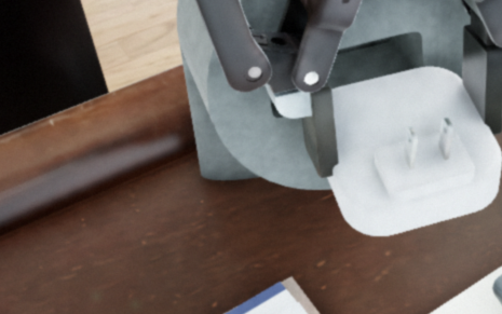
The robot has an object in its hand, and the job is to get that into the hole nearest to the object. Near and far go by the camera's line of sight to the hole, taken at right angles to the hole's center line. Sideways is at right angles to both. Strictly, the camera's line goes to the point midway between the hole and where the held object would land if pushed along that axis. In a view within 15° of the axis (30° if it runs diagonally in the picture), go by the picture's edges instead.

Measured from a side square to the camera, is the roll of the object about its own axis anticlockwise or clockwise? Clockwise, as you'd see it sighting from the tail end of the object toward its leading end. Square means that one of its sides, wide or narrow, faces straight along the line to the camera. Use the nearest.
clockwise
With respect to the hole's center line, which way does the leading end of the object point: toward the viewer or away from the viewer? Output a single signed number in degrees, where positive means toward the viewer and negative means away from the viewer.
10
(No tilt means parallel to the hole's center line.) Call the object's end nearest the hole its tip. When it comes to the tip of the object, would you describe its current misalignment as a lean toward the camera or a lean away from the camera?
Toward
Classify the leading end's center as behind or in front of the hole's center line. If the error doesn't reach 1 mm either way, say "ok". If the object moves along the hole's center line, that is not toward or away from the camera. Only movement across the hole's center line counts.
behind
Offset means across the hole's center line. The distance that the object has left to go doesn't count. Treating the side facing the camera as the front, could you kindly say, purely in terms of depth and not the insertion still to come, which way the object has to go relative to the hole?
Toward the front
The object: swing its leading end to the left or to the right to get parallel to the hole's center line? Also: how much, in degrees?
7° left
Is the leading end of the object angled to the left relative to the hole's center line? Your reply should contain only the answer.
no
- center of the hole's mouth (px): [347, 74]
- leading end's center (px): [379, 93]
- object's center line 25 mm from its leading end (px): [401, 138]
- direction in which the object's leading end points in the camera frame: [-0.33, -0.68, 0.65]
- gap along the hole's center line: 3 mm
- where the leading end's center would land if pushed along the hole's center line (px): [376, 89]
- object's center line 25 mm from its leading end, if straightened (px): [403, 127]
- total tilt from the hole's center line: 12°
